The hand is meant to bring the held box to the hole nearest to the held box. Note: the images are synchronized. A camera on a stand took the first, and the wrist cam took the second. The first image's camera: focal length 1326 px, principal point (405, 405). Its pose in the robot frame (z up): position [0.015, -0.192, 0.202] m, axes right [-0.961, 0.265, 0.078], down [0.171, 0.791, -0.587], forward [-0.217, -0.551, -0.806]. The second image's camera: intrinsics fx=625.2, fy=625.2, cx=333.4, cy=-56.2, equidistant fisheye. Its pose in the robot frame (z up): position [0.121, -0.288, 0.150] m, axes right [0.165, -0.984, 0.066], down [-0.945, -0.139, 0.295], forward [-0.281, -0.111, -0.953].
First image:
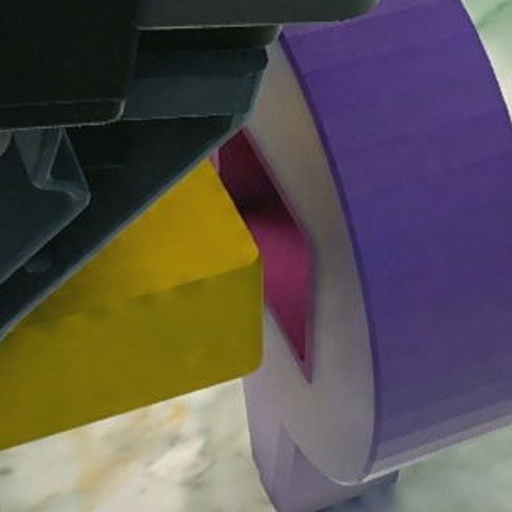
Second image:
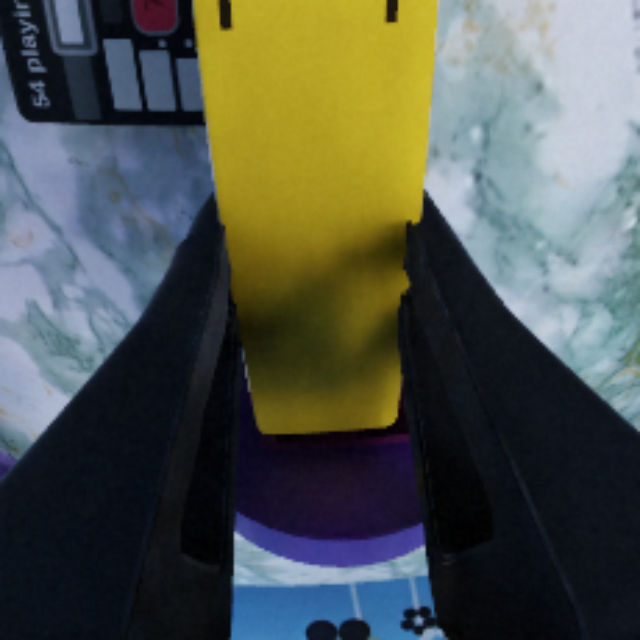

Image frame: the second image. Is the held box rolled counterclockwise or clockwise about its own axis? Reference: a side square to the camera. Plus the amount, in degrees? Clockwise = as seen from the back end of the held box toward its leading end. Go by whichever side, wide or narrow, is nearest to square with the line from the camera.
counterclockwise, 2.6 degrees
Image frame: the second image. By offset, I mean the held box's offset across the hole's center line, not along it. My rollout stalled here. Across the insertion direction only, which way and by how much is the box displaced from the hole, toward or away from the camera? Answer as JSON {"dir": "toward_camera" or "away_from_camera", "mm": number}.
{"dir": "toward_camera", "mm": 3}
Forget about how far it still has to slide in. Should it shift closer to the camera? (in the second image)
No
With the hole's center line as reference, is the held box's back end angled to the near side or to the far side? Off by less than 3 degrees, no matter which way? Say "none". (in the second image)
none
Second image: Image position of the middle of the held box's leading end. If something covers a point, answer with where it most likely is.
(324, 393)
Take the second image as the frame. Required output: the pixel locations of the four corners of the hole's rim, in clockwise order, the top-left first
(270, 357), (401, 349), (417, 432), (270, 442)
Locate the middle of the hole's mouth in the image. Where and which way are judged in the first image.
(260, 226)
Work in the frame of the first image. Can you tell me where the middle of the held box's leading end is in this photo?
(227, 242)
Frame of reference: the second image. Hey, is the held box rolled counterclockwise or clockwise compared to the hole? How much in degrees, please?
counterclockwise, 0.8 degrees
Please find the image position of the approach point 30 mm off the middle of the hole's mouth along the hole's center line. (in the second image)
(339, 321)
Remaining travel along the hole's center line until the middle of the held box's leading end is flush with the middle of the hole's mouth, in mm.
6 mm
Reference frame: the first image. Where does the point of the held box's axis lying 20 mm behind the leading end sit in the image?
(80, 282)
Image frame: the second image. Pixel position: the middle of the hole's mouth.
(340, 395)
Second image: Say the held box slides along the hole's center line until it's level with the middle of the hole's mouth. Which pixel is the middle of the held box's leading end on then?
(324, 406)
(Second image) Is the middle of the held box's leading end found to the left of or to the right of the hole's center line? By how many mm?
left, 4 mm
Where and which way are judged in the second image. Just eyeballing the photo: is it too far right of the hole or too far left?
It's too far left.
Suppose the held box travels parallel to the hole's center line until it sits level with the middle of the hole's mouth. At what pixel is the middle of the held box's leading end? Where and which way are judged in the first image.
(270, 230)
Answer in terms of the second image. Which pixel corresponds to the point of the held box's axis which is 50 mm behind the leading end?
(319, 247)
